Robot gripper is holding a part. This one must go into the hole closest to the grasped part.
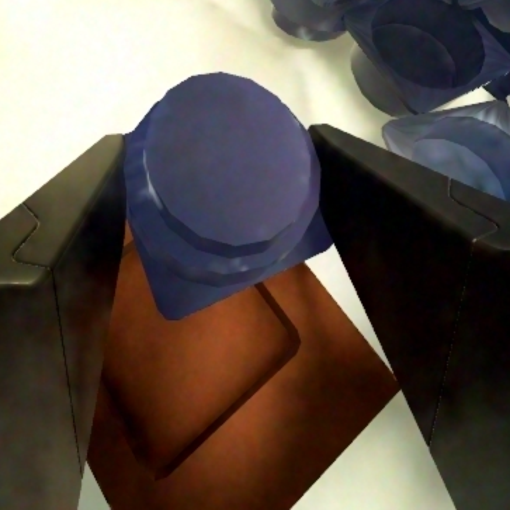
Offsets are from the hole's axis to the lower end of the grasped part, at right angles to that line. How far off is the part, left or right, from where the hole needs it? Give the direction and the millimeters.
8 mm right
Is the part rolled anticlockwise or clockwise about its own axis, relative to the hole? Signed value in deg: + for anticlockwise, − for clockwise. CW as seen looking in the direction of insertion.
-14
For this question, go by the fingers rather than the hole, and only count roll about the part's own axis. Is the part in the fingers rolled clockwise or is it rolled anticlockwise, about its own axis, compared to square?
Anticlockwise
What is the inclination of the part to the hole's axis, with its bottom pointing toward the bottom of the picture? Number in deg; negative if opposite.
1
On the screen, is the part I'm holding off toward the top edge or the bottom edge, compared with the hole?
top
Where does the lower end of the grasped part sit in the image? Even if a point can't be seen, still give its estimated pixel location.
[215, 193]
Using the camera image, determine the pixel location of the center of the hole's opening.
[177, 321]
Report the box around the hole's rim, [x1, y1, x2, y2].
[50, 193, 307, 490]
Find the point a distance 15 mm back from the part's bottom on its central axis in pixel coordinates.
[221, 173]
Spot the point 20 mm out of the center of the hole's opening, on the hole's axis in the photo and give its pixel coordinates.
[178, 317]
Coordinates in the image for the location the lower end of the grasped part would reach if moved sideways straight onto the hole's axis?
[178, 319]
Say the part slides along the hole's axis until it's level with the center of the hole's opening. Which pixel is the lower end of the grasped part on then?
[211, 208]
